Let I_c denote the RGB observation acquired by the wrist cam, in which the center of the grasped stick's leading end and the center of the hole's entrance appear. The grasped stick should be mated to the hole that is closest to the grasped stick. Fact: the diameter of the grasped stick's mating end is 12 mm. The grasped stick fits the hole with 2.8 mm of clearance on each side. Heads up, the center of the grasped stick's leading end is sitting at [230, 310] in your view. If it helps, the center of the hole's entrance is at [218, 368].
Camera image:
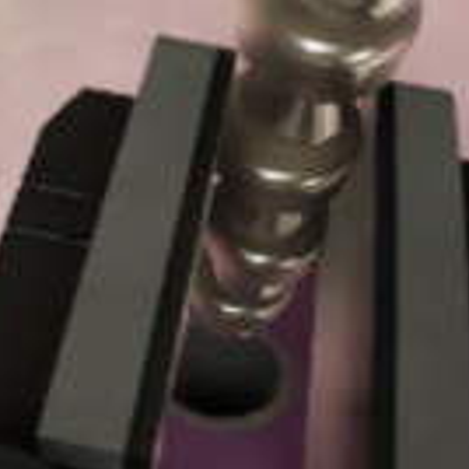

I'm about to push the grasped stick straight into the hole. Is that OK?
No. Swing the grasped stick's rear end 31° away from the viewer, pivoting on its leading end. Then slide it straight in.
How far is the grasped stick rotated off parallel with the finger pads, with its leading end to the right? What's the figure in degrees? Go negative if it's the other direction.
0
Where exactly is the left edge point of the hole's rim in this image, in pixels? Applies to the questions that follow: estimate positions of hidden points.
[153, 353]
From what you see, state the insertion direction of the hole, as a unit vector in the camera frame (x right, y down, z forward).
[-0.17, 0.83, 0.52]
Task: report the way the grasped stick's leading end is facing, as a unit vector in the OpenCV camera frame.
[-0.11, 0.44, 0.89]
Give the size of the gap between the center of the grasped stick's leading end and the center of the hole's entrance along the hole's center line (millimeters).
10.3
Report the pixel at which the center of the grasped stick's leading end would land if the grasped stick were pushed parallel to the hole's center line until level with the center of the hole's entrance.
[217, 367]
